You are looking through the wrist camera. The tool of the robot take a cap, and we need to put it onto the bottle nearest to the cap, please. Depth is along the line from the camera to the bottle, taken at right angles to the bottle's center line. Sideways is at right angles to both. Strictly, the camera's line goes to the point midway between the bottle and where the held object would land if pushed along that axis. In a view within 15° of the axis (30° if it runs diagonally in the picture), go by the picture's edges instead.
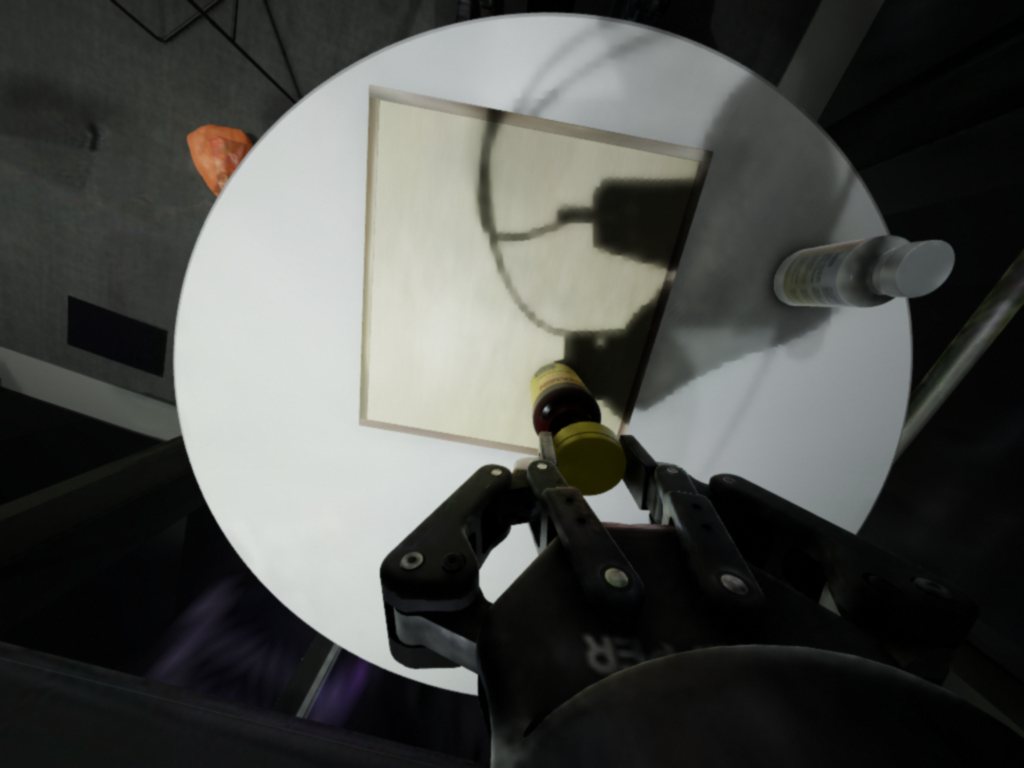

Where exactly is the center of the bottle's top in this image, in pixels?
[571, 432]

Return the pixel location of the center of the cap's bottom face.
[584, 451]

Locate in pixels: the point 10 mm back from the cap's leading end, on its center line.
[587, 463]

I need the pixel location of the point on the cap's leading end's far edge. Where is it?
[594, 477]

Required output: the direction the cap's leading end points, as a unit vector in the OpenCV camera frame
[0.05, -0.41, 0.91]

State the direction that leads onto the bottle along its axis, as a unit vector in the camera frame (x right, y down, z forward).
[0.03, -0.28, 0.96]

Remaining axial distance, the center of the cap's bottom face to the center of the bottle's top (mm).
33.2 mm

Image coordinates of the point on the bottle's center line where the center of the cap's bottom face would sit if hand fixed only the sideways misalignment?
[581, 457]

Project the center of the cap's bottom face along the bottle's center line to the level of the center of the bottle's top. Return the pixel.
[573, 427]

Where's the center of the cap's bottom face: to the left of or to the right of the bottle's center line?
Right

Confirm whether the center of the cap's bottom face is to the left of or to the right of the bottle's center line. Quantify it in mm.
2.7 mm right

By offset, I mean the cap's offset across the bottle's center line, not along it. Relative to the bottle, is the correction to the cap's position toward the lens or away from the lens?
Away from the lens

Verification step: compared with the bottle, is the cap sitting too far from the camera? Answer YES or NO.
NO

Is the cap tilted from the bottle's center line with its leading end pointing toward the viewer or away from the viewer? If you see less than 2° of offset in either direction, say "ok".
Toward

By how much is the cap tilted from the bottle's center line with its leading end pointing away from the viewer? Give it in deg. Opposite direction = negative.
-7

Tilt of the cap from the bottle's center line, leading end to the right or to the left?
Right
